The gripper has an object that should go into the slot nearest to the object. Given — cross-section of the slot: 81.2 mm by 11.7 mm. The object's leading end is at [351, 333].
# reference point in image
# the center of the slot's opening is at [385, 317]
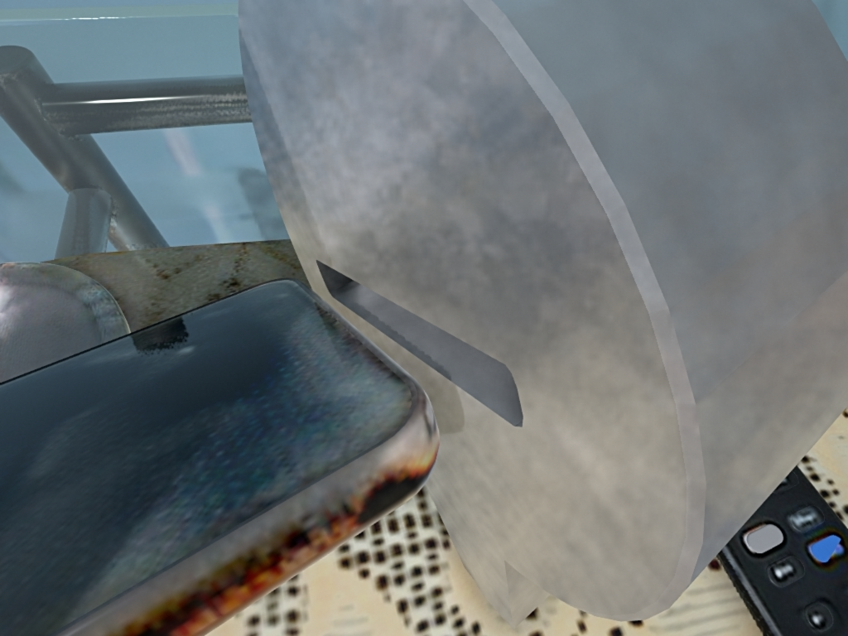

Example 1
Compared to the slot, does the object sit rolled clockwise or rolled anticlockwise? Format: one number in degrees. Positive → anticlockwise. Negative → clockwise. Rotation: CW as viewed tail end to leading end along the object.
-1

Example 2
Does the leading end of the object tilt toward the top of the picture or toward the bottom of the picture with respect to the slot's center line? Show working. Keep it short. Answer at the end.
Leading end at [351, 333]
50 mm back along its center line: [69, 464]
If it were straight, that would be at [77, 478]
The difference has a component of 15.7 px toward the top of the picture
At about 6.29 px/mm, that's 15.7 / 6.29 = 2.5 mm
Its tail end leans asin(2.5 / 50) = 3° that way, so its leading end points toward the bottom of the picture
Answer: Down
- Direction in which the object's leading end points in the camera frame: [0.84, -0.40, 0.37]
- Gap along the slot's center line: 7.8 mm
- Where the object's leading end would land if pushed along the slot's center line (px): [384, 316]
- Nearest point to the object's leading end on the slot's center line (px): [352, 334]
